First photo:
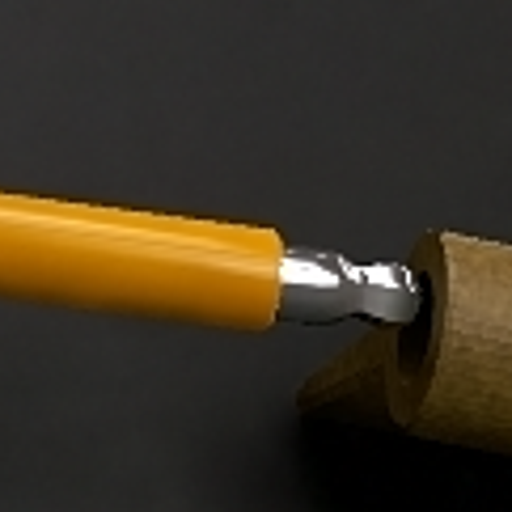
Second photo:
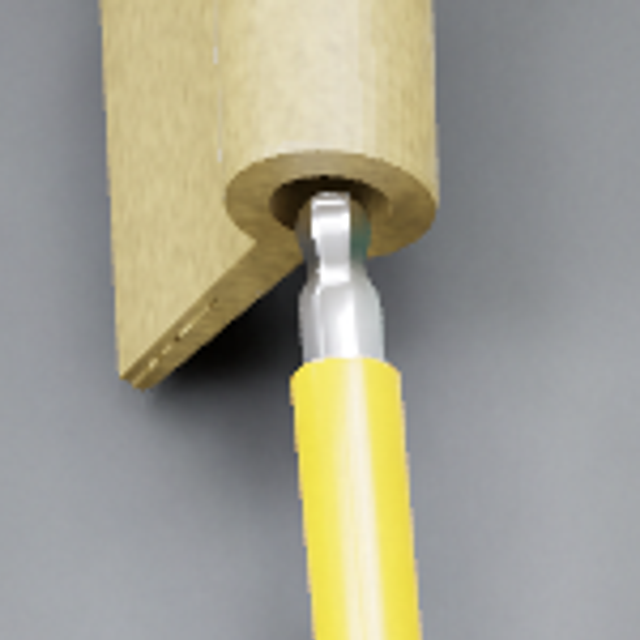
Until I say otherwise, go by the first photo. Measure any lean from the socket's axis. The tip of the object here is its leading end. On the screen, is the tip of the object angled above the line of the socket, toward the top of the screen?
Yes
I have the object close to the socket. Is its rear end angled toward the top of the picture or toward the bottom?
Bottom
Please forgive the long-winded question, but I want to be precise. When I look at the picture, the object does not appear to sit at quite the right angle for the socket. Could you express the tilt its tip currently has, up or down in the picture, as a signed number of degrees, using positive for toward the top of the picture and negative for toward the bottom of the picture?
+4°
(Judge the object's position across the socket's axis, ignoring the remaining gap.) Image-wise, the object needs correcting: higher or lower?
Lower
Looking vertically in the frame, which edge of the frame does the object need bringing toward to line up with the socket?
The bottom edge
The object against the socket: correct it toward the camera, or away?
away
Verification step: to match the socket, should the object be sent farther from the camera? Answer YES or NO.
YES
